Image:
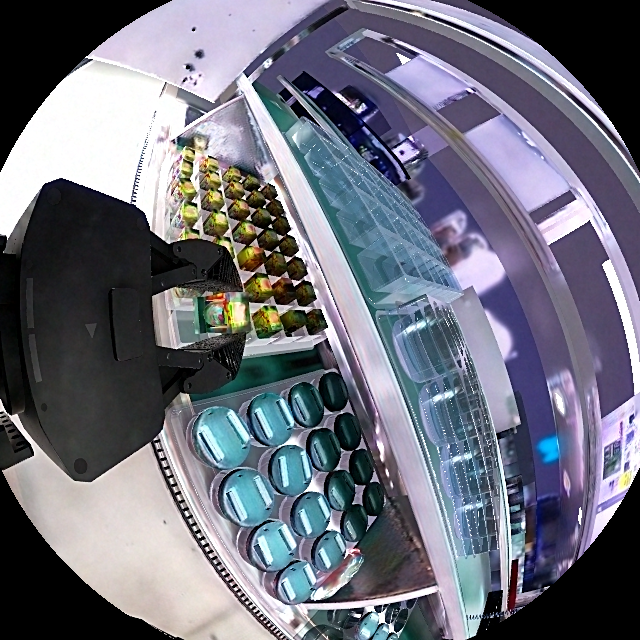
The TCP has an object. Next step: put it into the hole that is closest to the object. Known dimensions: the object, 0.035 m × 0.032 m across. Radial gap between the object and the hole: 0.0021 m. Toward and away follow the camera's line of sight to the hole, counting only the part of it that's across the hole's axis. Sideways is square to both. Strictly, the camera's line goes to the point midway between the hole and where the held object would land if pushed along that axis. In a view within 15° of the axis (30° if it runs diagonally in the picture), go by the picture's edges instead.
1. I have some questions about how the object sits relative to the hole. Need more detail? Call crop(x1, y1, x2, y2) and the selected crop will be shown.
crop(110, 230, 250, 370)
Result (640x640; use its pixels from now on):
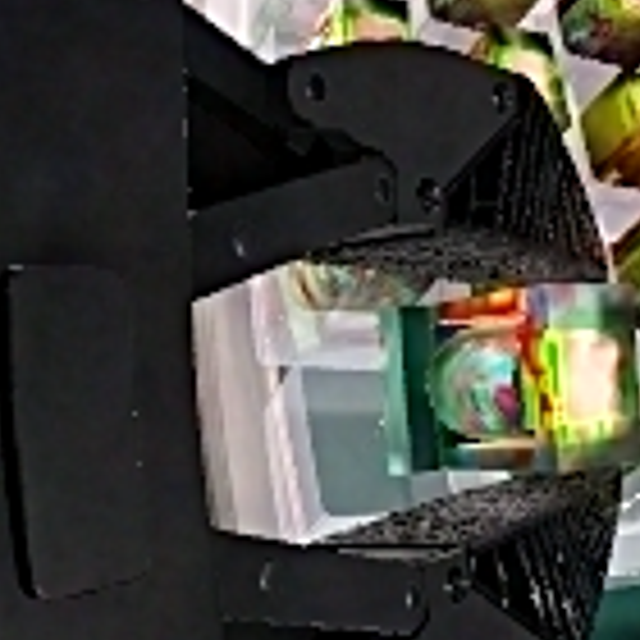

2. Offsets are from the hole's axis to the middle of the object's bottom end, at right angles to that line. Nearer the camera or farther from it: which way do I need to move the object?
Nearer the camera.

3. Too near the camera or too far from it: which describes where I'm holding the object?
Too far from it.

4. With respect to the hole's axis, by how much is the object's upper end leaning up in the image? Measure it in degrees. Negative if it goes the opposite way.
-20

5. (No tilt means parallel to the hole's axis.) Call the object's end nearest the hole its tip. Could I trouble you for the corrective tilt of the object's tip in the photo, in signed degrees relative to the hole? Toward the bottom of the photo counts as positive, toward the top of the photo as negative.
+20°

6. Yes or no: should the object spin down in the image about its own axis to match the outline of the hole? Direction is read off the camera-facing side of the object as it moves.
No
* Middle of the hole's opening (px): (390,426)
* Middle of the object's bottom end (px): (443,385)
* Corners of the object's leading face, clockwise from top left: (375,326), (498,319), (508,439), (386,456)
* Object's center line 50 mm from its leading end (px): (589,374)
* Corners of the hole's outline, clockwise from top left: (296,340), (452,348), (486,509), (322,517)
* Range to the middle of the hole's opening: 25.3 cm
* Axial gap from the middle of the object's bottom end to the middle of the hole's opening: 0.0205 m
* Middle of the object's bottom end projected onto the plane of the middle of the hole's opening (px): (405,425)
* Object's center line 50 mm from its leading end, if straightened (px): (564,263)
